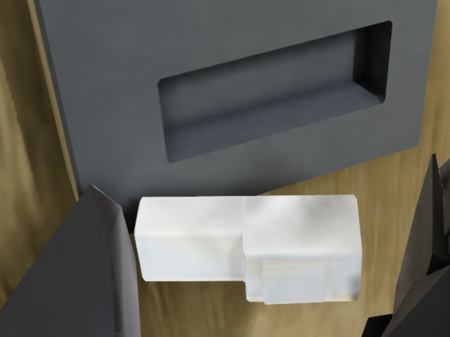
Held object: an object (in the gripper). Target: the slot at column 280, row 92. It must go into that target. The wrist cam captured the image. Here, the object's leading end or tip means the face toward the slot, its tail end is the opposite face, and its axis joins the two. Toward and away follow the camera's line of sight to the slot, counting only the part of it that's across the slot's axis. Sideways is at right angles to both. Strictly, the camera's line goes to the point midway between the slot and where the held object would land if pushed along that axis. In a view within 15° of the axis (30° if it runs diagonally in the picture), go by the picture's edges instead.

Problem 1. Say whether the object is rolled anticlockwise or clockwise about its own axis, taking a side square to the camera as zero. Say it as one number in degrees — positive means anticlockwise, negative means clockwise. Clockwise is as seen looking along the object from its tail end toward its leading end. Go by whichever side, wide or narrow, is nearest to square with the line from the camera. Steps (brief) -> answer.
Across its leading end, its midline runs from [144, 220] to [355, 218]
Square to the camera, that would run from [144, 215] to [354, 223]
So it's rolled about 4° anticlockwise
Final answer: 4
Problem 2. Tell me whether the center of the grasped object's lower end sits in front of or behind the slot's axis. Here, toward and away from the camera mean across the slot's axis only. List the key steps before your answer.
Leading end at [249, 219], slot at [280, 92]
Gap along the axis ≈ 7.8 mm
Pushed straight in, it lands at [227, 177]
Its miss has a component of 46.7 px away from the viewer
Scale that way ≈ 5.55 px/mm
Offset = 46.7 / 5.55 = 8.4 mm
Final answer: behind
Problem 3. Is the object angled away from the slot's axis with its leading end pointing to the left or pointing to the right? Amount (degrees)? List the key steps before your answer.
Leading end at [249, 219]
10 mm back along its center line: [246, 285]
If it were straight, that would be at [281, 280]
The difference has a component of 32.0 px to the left
At about 8.88 px/mm, that's 32.0 / 8.88 = 3.6 mm
Its tail end leans asin(3.6 / 10) = 21° that way, so its leading end points to the right
Final answer: right, 21 degrees
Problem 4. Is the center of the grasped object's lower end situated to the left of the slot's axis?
yes
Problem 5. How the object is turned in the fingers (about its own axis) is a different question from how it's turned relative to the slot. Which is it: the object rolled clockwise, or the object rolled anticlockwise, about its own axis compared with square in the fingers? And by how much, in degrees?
anticlockwise, 1 degree
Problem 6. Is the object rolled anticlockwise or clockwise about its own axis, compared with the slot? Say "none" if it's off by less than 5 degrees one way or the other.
none
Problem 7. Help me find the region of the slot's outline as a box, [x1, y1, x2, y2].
[156, 19, 392, 164]
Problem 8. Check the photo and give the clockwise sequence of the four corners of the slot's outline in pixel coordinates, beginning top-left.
[156, 79], [392, 19], [384, 102], [167, 164]
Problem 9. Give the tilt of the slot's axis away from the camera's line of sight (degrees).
44 degrees
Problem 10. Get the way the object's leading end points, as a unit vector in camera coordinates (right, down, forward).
[0.03, -0.62, 0.79]
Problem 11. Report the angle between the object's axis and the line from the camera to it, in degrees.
47 degrees
